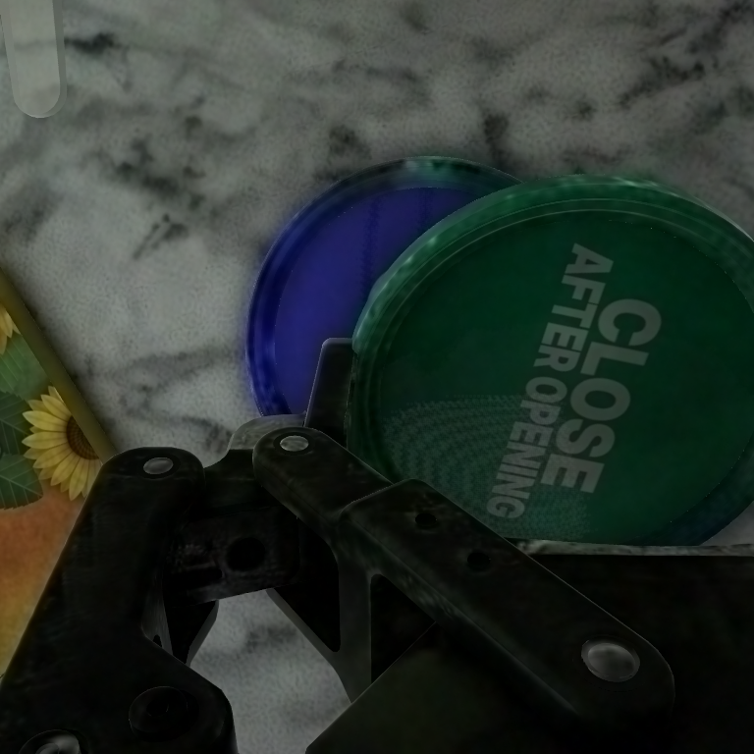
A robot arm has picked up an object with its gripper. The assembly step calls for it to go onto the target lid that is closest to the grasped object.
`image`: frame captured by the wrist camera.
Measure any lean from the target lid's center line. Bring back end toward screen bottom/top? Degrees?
Toward screen top, 28°
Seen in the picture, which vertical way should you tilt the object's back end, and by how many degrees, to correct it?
Up, 28°
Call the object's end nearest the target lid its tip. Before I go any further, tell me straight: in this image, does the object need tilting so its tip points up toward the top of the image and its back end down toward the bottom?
No
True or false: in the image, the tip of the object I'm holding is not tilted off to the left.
False
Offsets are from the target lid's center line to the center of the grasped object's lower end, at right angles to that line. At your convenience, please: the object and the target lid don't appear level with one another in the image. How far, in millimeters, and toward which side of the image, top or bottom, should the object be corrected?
Toward the top, 11 mm
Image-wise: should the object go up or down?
Up
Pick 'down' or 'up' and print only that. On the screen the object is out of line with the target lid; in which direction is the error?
down
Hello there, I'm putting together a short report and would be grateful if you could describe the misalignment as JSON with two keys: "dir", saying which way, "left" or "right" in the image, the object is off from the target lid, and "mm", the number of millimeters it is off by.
{"dir": "right", "mm": 33}
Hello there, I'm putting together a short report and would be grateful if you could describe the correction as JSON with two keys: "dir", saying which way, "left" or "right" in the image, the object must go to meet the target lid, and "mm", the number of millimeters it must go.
{"dir": "left", "mm": 33}
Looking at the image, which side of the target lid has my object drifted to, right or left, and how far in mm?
Right, 33 mm
